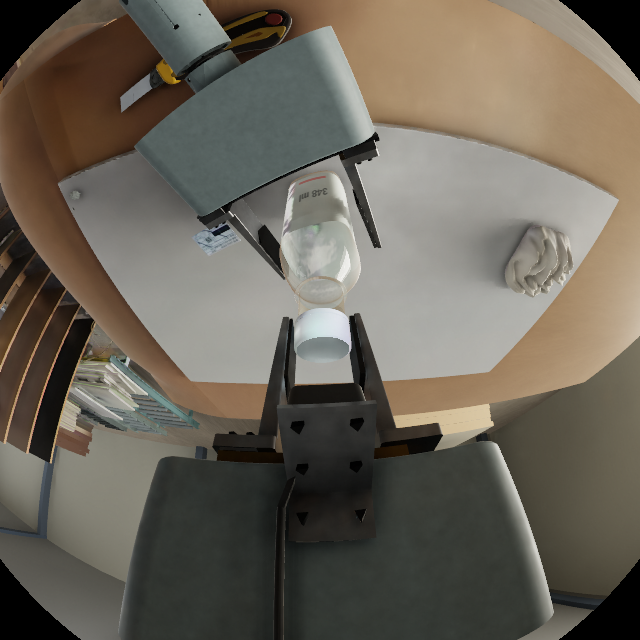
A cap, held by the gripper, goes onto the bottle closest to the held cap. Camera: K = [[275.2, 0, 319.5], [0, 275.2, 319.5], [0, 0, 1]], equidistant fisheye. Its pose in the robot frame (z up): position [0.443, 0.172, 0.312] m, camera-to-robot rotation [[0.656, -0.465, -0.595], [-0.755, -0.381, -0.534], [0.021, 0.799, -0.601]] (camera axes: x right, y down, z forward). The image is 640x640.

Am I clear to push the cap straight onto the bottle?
Yes. It's lined up and straight, so guide it straight on.
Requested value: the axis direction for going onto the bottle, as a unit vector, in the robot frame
[0.00, 0.00, -1.00]
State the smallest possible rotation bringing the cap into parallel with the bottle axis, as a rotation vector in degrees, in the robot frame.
[-1, 0, 0]
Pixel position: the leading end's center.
(321, 324)
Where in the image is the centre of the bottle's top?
(321, 317)
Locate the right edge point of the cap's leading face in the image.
(349, 323)
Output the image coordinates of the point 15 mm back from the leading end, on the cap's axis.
(322, 343)
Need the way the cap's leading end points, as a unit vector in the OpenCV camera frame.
[-0.03, -0.81, 0.58]
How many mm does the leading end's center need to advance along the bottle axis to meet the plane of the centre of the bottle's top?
7 mm
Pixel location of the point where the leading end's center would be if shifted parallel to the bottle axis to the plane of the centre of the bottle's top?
(321, 317)
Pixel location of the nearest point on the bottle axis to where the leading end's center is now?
(321, 324)
